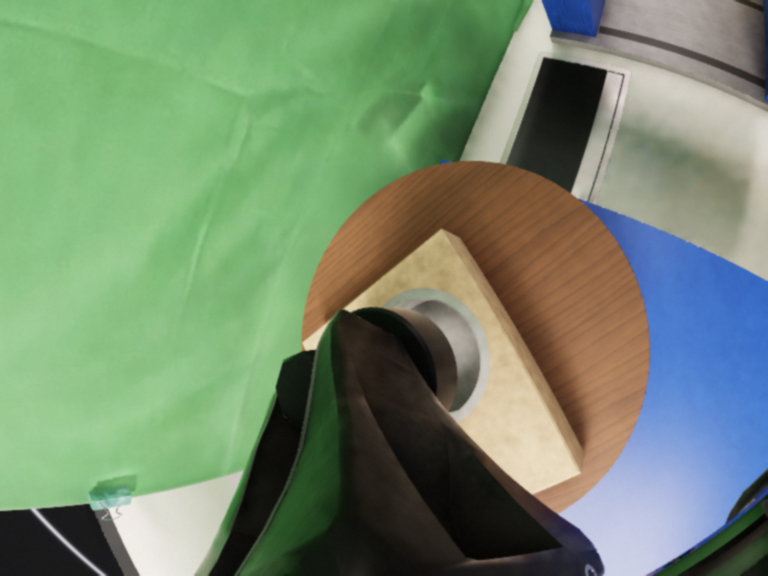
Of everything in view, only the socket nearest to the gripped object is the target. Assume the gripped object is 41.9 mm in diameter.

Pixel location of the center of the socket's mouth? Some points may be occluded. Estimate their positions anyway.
[420, 360]

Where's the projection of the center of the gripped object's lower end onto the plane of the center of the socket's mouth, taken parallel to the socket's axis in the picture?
[415, 368]

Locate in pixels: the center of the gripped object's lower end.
[398, 372]

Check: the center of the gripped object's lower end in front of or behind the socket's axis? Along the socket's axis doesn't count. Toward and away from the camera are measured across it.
Behind

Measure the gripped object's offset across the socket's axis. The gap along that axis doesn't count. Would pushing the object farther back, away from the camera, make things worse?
Yes

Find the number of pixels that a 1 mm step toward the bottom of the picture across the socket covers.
2.9

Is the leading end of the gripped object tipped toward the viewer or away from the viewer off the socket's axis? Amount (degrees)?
0 deg

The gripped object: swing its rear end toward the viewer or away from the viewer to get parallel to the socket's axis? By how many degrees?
0 deg

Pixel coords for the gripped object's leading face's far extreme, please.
[350, 381]

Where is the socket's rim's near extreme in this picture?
[478, 346]

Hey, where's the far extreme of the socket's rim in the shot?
[371, 370]

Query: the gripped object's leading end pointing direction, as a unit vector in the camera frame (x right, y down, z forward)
[0.56, 0.06, 0.82]
